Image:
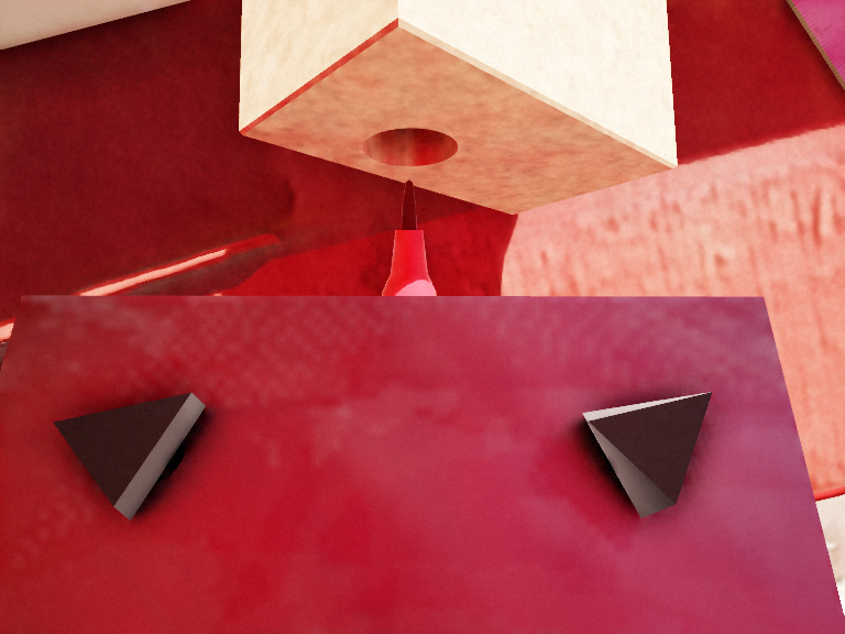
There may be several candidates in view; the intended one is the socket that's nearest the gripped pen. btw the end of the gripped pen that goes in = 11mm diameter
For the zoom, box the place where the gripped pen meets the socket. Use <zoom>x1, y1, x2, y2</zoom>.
<zoom>290, 90, 520, 320</zoom>
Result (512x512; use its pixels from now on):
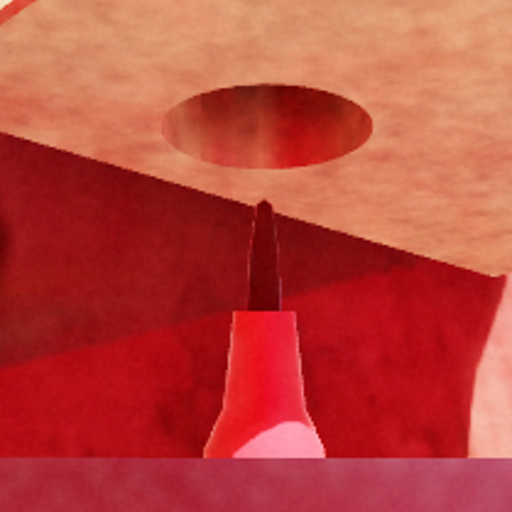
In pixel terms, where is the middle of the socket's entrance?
[267, 130]
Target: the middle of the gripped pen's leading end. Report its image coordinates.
[264, 198]
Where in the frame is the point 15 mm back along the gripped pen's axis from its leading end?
[264, 407]
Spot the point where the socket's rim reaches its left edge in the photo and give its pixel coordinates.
[160, 130]
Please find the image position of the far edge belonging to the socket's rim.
[267, 169]
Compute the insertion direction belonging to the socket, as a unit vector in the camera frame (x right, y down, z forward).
[-0.01, -0.99, 0.12]
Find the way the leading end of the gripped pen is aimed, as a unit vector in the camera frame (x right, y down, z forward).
[0.00, -0.99, -0.13]
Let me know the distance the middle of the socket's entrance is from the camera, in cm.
10.1 cm
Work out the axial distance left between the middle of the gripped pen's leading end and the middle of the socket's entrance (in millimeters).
5.1 mm
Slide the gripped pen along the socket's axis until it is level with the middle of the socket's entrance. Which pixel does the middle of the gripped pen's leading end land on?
[263, 130]
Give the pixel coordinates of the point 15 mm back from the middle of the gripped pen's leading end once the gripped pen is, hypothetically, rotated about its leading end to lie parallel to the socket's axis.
[266, 404]
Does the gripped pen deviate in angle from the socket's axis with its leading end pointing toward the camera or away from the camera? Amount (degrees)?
Toward, 15°
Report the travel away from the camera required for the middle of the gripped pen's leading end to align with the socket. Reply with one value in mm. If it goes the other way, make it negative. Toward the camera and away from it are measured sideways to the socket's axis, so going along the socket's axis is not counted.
-0.1
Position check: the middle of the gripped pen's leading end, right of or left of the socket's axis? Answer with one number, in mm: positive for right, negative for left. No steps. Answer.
-0.3
